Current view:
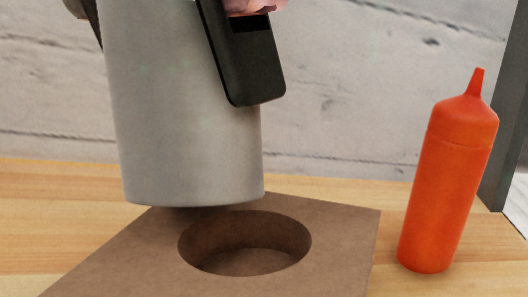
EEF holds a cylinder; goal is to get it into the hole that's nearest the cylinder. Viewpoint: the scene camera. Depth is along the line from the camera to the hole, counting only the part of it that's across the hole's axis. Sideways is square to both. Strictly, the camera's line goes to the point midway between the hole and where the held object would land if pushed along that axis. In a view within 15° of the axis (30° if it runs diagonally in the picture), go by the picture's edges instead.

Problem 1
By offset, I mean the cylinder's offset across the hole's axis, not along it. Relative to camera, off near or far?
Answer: Far

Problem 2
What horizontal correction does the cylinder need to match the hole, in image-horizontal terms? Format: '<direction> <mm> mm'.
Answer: right 15.0 mm

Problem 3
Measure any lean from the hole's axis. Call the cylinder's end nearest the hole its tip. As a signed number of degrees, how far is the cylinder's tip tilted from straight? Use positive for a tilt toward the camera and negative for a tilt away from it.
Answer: +18.8°

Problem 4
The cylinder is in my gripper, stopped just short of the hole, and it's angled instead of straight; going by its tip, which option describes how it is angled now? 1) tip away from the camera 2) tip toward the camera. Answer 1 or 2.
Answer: 2
